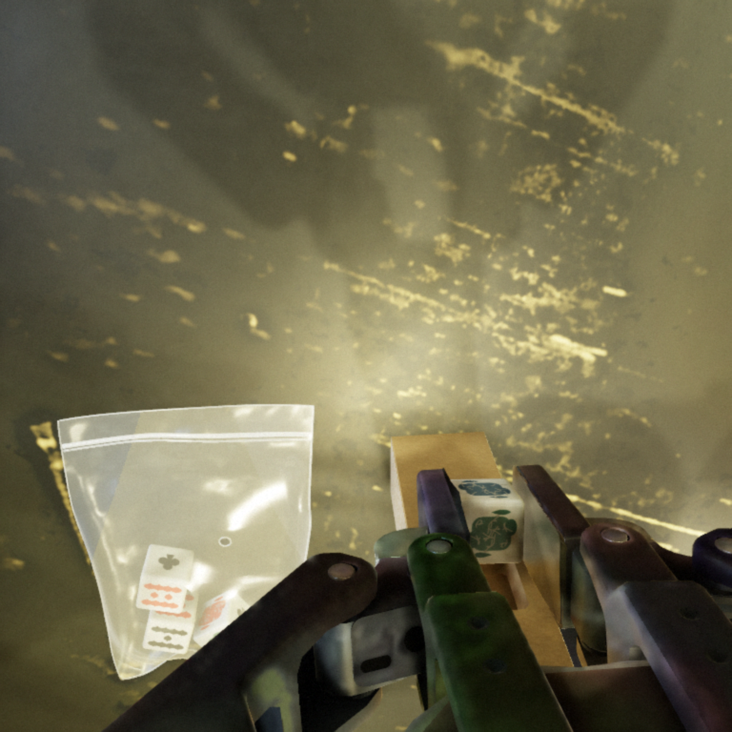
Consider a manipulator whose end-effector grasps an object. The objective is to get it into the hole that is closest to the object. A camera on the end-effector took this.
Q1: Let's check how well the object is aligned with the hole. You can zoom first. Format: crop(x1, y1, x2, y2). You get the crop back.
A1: crop(390, 470, 610, 690)
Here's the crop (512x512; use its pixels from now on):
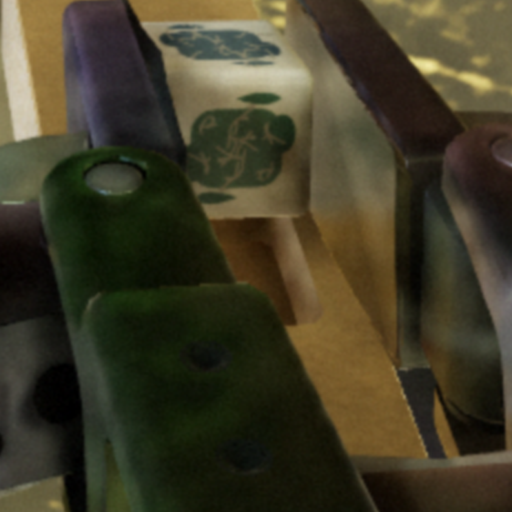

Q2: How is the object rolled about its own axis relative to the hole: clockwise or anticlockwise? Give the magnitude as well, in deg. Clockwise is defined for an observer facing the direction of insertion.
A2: 0 deg

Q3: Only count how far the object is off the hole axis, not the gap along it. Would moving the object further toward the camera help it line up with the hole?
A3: Yes

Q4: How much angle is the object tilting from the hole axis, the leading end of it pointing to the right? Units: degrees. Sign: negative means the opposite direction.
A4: 3

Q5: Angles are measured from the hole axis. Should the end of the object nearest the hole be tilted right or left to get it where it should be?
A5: left

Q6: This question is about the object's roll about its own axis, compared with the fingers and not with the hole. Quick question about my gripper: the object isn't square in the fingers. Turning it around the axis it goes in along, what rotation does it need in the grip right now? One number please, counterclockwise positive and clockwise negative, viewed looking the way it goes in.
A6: -2°

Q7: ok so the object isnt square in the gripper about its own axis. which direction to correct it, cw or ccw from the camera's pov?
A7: cw

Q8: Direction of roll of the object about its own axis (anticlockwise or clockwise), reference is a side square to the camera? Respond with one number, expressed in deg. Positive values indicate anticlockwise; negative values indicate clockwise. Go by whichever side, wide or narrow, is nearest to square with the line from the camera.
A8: 14

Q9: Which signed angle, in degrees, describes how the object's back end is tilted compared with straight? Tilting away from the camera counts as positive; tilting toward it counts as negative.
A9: +19°
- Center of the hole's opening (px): [207, 253]
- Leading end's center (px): [216, 186]
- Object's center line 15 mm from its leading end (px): [221, 52]
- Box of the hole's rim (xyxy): [99, 180, 327, 336]
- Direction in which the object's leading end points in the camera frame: [-0.01, 0.98, 0.18]
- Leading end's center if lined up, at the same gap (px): [212, 200]
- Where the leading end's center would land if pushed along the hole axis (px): [211, 240]
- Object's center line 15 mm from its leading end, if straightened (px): [226, 77]
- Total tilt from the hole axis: 19 deg
